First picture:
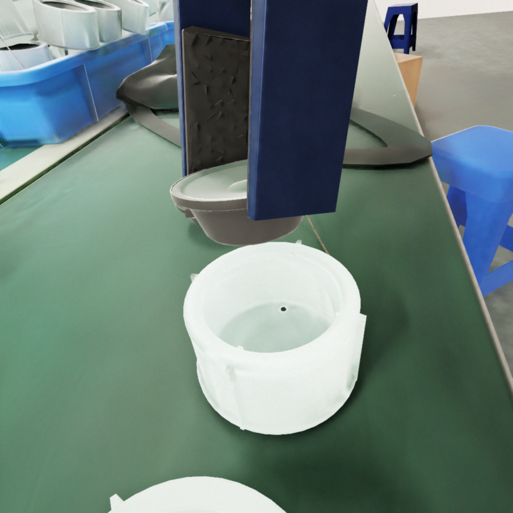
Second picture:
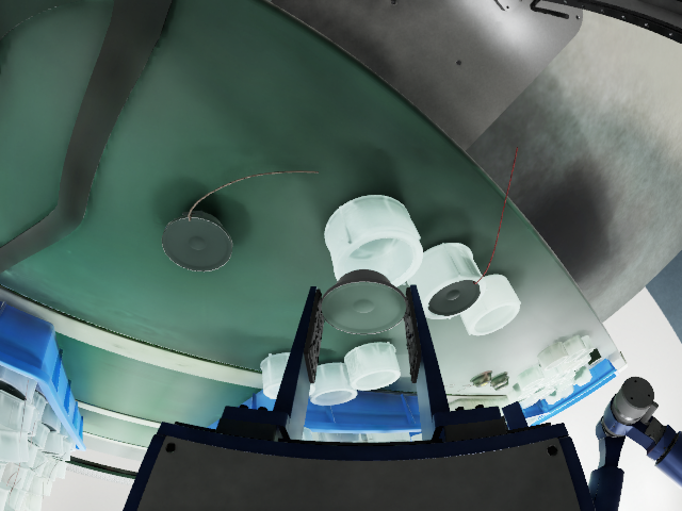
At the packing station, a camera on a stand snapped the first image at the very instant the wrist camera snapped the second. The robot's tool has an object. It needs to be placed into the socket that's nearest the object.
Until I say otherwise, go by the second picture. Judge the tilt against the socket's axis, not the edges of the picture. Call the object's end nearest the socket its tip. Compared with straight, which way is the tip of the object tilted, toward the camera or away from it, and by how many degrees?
Away from the camera, 6°
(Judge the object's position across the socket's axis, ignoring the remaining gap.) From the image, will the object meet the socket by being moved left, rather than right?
No
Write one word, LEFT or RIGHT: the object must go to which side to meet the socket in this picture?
RIGHT
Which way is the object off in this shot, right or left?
It's off to the left.
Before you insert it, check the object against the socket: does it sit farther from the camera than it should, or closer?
Closer
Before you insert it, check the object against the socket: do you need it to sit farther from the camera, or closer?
Farther
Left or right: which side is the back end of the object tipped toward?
Left
